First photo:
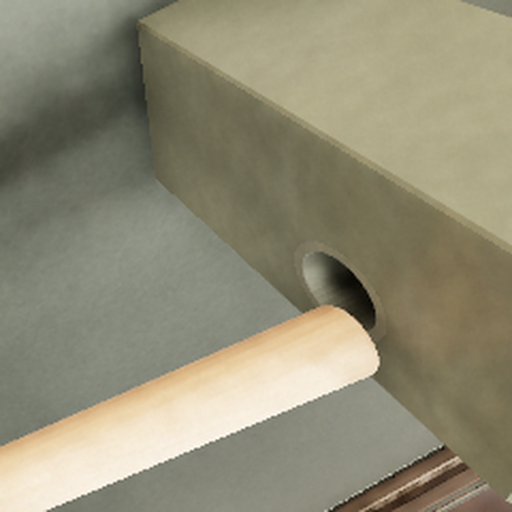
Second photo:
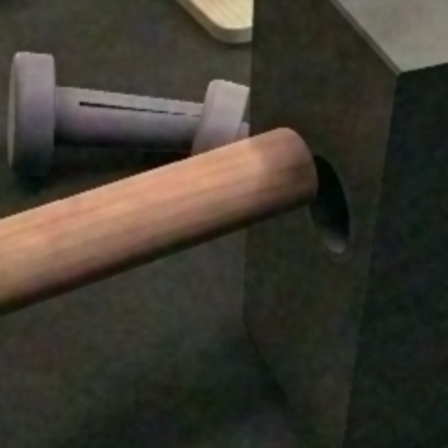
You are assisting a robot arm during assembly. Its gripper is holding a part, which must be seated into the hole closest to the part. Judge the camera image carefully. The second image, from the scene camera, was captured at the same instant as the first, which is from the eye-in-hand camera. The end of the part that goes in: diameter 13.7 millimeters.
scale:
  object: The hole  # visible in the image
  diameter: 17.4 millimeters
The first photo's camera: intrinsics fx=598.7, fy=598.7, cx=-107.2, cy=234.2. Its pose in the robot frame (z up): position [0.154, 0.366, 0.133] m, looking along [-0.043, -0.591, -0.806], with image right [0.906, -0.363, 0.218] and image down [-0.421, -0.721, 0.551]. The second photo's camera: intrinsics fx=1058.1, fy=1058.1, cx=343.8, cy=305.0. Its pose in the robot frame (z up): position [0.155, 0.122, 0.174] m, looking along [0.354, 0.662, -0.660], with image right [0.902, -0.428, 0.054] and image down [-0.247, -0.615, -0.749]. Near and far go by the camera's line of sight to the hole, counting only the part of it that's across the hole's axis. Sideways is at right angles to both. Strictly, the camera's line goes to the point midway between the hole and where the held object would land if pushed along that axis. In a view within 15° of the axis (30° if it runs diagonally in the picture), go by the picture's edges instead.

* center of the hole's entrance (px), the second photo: (326, 204)
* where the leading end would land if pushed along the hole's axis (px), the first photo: (380, 324)
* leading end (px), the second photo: (301, 164)

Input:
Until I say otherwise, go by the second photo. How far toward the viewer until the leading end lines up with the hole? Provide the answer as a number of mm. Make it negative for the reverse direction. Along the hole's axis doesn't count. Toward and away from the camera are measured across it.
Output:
-5.8

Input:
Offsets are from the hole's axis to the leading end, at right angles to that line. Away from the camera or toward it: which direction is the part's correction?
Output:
Away from the camera.

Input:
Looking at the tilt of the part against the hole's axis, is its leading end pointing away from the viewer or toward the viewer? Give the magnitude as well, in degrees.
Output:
away, 1°

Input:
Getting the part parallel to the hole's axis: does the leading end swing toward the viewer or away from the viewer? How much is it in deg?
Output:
toward, 1°
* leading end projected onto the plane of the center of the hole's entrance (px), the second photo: (328, 158)
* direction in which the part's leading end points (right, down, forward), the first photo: [0.88, -0.45, -0.15]
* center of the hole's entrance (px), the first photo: (337, 291)

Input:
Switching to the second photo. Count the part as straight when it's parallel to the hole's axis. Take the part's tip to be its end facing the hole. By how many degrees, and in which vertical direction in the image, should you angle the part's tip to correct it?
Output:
5° down
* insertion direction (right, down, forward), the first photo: [0.89, -0.44, -0.06]
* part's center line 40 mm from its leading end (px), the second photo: (74, 243)
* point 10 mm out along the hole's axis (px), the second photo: (274, 217)
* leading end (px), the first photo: (354, 335)

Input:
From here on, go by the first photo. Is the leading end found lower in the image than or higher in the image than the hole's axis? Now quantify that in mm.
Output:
lower, 8.2 mm
